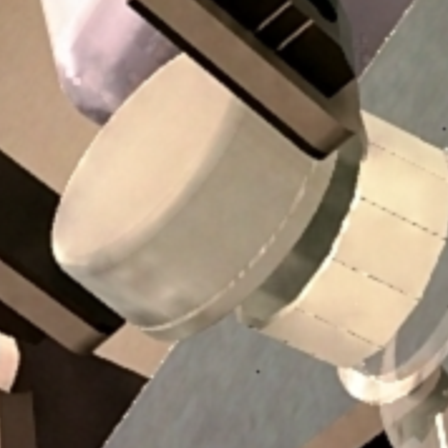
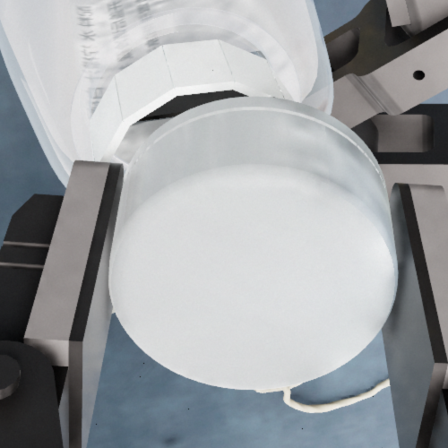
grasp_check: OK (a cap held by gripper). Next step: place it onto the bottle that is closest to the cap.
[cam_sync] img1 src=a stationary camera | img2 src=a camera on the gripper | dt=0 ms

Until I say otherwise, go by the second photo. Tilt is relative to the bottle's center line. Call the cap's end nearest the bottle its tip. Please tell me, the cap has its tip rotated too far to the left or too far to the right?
Too far to the right.
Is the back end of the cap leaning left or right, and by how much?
Left, 11.8°
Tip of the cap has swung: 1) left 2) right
2
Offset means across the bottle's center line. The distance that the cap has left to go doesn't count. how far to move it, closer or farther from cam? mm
closer, 3.2 mm
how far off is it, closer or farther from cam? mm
farther, 3.2 mm
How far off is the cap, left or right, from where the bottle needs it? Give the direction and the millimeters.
5.4 mm right
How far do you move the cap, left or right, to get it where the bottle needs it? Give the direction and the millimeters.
5.4 mm left
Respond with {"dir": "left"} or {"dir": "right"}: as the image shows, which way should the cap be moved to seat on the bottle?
{"dir": "left"}
